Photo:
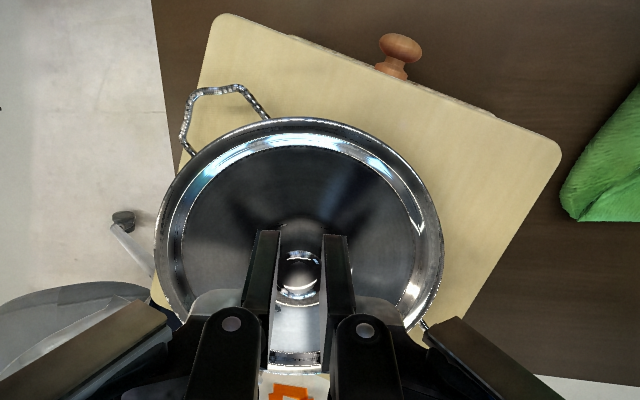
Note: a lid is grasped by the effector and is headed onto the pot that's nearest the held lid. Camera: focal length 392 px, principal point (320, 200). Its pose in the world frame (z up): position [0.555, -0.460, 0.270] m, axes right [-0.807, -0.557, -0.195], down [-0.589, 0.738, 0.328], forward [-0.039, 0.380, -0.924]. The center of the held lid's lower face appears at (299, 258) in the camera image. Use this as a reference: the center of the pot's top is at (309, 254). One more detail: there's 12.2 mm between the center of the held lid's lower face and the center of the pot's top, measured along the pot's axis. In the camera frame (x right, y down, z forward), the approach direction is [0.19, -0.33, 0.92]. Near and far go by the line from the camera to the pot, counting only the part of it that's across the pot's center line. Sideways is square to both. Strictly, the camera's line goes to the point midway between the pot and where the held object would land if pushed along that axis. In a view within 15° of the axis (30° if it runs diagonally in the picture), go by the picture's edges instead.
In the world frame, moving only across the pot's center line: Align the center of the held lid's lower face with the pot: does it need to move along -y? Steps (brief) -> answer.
Move right ≈ 2.5 mm, along [-0.98, -0.18, 0.00]
Move to the far side ≈ 4.0 mm, along [-0.18, 0.98, 0.00]
y: 2.5 × -0.18 + 4.0 × 0.98 = 3.5 mm
Answer: No
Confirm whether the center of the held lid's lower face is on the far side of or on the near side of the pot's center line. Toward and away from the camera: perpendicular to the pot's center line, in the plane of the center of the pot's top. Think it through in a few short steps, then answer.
Leading end at (299, 258), pot at (309, 254)
Gap along the axis ≈ 12.2 mm
Pushed straight on, it lands at (307, 243)
Its miss has a component of 9.1 px to the near side
Scale that way ≈ 2.31 px/mm
Offset = 9.1 / 2.31 = 3.9 mm
Answer: Near side
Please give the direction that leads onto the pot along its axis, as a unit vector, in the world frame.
[0.00, 0.00, -1.00]
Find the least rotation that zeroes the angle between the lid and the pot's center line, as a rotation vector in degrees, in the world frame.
[-7, 11, 0]
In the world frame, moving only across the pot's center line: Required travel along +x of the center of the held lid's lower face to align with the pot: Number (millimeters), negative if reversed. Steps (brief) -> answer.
Move right ≈ 2.5 mm, along [-0.98, -0.18, 0.00]
Move to the far side ≈ 4.0 mm, along [-0.18, 0.98, 0.00]
x: 2.5 × -0.98 + 4.0 × -0.18 = -3.2 mm
Answer: -3.2
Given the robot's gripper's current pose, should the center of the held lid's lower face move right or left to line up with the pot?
Right
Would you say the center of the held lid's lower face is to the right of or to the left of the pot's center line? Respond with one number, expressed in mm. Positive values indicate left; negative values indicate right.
2.5
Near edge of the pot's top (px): (368, 138)
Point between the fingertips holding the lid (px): (300, 256)
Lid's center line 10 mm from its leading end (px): (299, 273)
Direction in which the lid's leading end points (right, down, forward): [-0.03, -0.34, 0.94]
